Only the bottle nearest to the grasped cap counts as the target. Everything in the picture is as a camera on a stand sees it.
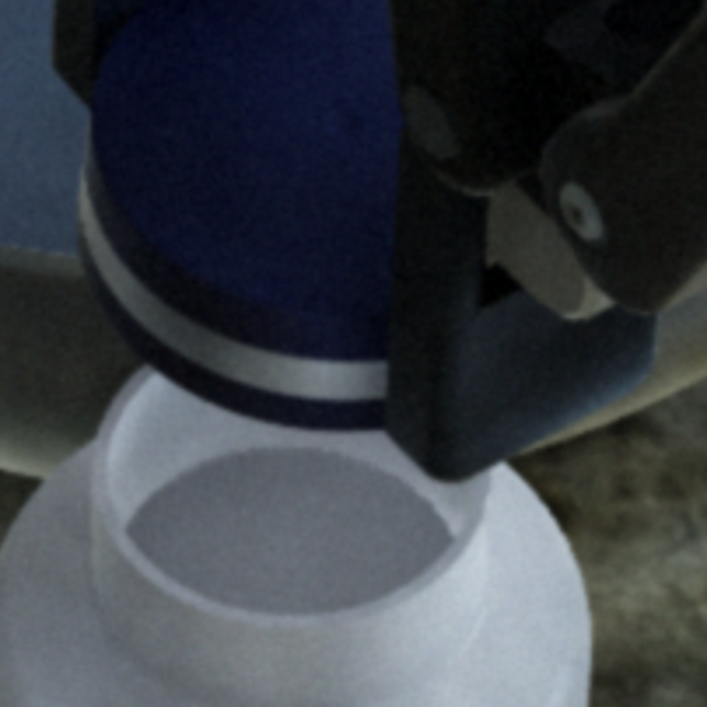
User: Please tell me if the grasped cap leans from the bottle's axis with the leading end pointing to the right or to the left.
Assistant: Left

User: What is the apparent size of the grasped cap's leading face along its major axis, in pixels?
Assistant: 515 px

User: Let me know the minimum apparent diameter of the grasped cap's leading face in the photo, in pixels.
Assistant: 389 px

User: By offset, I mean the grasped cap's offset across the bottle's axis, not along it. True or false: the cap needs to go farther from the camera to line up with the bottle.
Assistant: False

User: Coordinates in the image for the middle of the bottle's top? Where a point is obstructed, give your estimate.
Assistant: (291, 469)

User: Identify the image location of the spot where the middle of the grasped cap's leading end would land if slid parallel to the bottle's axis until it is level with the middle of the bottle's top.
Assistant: (329, 386)

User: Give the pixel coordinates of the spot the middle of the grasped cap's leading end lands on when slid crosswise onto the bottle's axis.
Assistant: (295, 320)

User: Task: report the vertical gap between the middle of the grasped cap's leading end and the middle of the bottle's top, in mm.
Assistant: 18.5 mm

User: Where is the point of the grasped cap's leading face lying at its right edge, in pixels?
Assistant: (590, 250)

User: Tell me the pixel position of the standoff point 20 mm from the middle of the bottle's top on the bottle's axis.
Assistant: (295, 308)

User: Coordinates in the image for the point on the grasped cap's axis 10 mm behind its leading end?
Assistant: (340, 151)
